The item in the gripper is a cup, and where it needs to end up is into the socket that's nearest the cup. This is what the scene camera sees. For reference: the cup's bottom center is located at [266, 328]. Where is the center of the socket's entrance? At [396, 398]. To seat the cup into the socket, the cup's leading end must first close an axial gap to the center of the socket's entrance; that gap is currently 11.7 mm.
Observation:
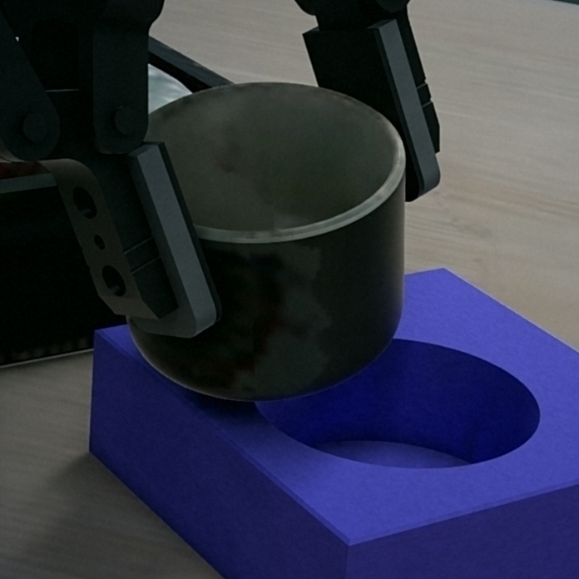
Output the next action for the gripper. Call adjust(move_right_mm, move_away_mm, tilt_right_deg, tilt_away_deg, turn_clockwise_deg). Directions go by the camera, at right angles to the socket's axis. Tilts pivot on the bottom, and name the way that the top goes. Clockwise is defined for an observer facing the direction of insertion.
adjust(28.9, -3.5, 5, 13, 0)
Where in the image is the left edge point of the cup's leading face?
[143, 325]
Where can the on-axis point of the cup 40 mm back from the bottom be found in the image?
[258, 169]
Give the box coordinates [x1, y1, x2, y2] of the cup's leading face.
[142, 257, 388, 407]
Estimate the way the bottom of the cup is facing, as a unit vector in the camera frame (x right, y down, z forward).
[-0.01, 0.80, 0.60]
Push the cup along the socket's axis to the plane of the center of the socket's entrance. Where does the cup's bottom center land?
[262, 378]
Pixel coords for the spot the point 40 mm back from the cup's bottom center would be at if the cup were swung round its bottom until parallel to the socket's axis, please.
[281, 149]
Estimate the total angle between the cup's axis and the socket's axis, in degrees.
14 deg
